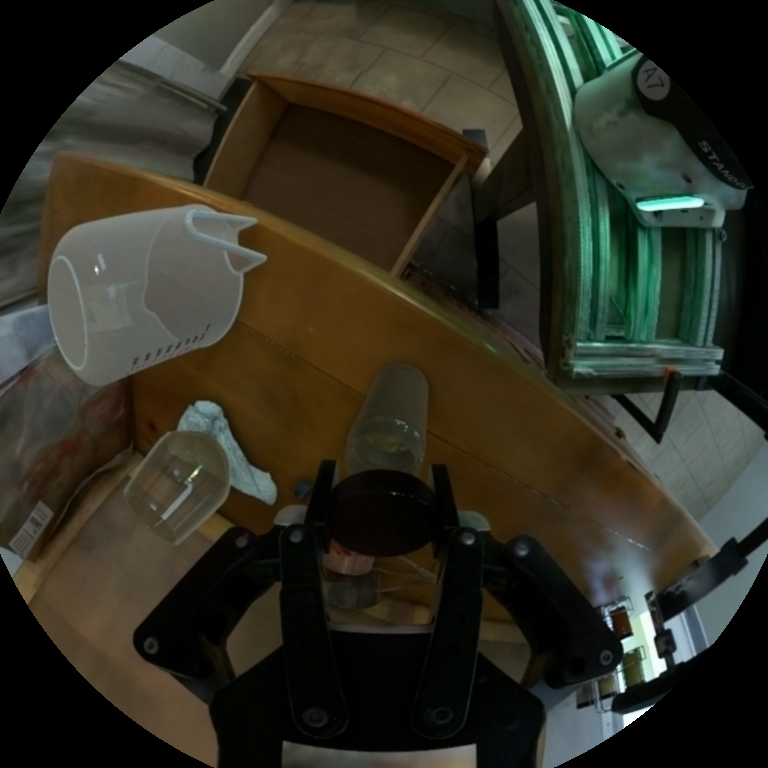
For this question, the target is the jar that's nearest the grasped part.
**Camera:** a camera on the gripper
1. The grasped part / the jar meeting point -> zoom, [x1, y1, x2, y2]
[290, 370, 480, 560]
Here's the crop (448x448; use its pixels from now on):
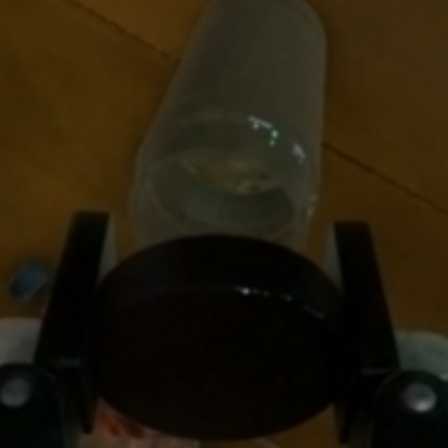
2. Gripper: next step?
Tilt the grasped part's back end 7.8° to the left, pivoting on its leading end. Move the grasped part 4.5 mm to the left and 2.7 mm further from the camera. Then guide it straight on.
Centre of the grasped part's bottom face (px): (218, 323)
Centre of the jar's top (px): (216, 223)
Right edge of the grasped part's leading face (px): (339, 334)
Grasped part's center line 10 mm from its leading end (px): (217, 368)
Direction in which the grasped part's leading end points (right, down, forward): [0.01, -0.43, 0.90]
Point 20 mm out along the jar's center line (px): (200, 291)
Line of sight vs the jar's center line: 42.3°
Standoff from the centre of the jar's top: 29.2 mm
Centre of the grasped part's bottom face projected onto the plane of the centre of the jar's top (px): (240, 218)
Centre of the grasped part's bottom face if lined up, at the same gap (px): (191, 327)
